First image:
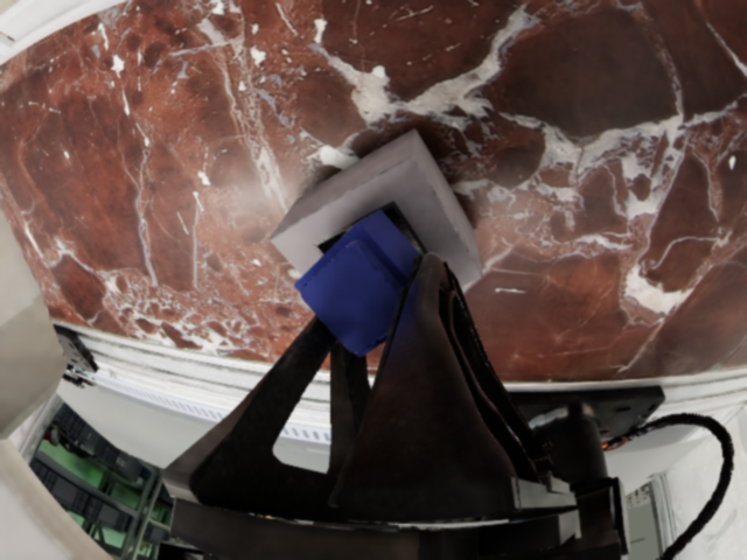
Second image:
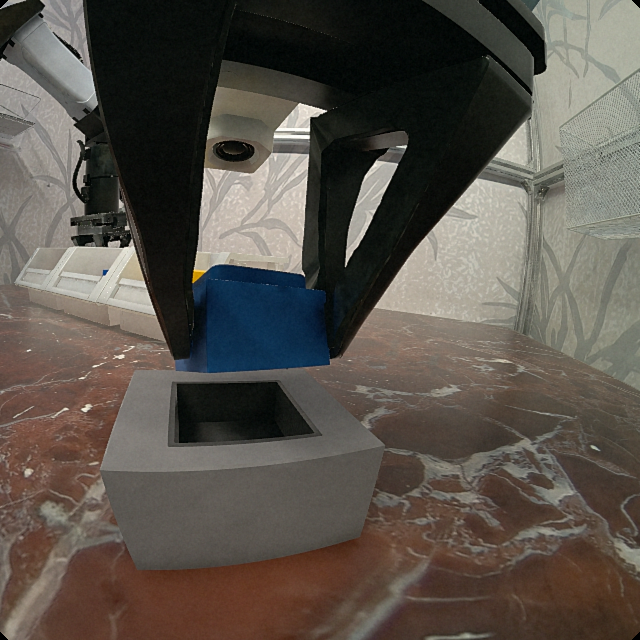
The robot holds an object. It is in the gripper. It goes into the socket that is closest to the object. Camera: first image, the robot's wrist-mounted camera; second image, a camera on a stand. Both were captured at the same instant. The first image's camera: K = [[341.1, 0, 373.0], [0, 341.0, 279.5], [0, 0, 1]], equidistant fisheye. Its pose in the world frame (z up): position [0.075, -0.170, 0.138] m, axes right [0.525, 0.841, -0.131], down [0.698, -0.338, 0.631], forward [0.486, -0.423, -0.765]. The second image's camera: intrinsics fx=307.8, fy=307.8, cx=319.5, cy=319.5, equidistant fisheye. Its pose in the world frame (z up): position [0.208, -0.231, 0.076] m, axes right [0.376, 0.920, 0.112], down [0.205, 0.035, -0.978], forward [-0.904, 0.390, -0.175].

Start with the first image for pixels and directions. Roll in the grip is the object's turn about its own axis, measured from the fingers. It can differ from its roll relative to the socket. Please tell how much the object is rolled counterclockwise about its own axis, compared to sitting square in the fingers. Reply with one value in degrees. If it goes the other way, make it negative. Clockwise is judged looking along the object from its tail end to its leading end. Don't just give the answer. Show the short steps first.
Across its leading end, its midline runs from (348, 238) to (409, 308)
Square in the fingers, that would run from (356, 233) to (401, 312)
So it's rolled about 13° counterclockwise
So: 13
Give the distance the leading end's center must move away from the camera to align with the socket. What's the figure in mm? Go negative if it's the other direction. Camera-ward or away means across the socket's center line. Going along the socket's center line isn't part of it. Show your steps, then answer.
The first image: leading end at (379, 273), socket at (377, 260)
The second image: leading end at (246, 369), socket at (235, 406)
Let g be the gap along the axis, d the offset away from the first image's camera, and s the offset to the right in the first image
s ≈ 1.4 mm
In the first image it looks 4.3 mm out along the axis: 0.6 g + 0.8 d - 0.01 s = 4.3
In the second image it looks 10.1 mm out along the axis: 0.89 g - 0.39 d - 0.25 s = 10.1
Solving: g = 10.6 mm, d = -2.6 mm
So: 2.6
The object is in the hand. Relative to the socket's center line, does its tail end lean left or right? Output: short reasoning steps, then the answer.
Leading end at (379, 273)
20 mm back along its center line: (357, 298)
If it were straight, that would be at (371, 314)
The difference has a component of 17.0 px left
At about 3.38 px/mm, that's 17.0 / 3.38 = 5.0 mm
Its tail end leans asin(5.0 / 20) = 14° that way, so its leading end points right
So: left
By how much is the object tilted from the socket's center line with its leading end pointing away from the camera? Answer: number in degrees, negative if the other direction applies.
14
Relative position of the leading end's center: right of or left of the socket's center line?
right
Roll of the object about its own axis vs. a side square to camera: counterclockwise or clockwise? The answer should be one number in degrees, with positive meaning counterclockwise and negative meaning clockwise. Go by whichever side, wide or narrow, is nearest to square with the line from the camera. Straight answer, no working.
-8
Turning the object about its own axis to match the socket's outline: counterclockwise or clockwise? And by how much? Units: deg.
clockwise, 15°
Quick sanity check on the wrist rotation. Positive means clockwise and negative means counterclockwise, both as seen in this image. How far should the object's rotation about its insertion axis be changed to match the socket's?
15°
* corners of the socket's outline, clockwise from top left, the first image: (316, 245), (392, 206), (438, 275), (366, 304)
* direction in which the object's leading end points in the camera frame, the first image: [0.34, -0.37, 0.86]
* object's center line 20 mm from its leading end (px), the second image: (243, 295)
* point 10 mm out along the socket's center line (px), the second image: (236, 373)
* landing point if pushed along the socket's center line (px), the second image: (244, 404)
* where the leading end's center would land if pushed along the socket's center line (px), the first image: (382, 255)
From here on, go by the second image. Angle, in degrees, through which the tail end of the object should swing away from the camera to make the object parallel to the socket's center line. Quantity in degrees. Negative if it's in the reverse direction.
-19
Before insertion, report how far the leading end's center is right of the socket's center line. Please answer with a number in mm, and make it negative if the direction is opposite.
2.6
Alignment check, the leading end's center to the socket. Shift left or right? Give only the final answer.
left
